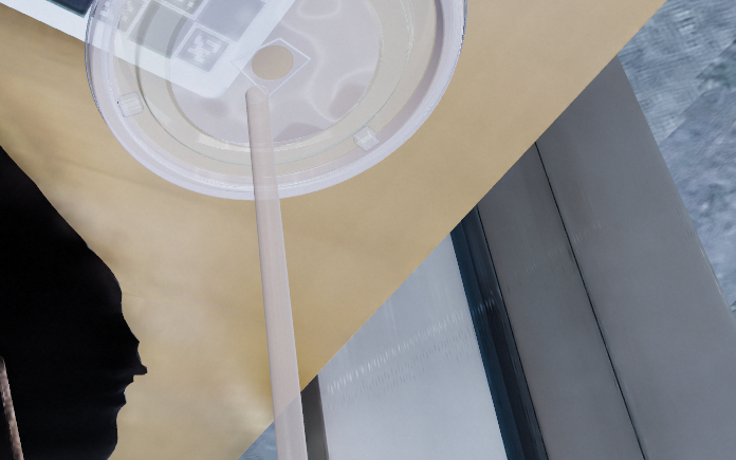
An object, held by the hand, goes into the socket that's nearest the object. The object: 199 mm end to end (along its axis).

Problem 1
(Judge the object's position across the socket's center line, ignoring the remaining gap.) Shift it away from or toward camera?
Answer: Away
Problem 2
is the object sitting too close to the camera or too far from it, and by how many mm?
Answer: too close to the camera, 4 mm
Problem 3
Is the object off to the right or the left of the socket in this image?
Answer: The left
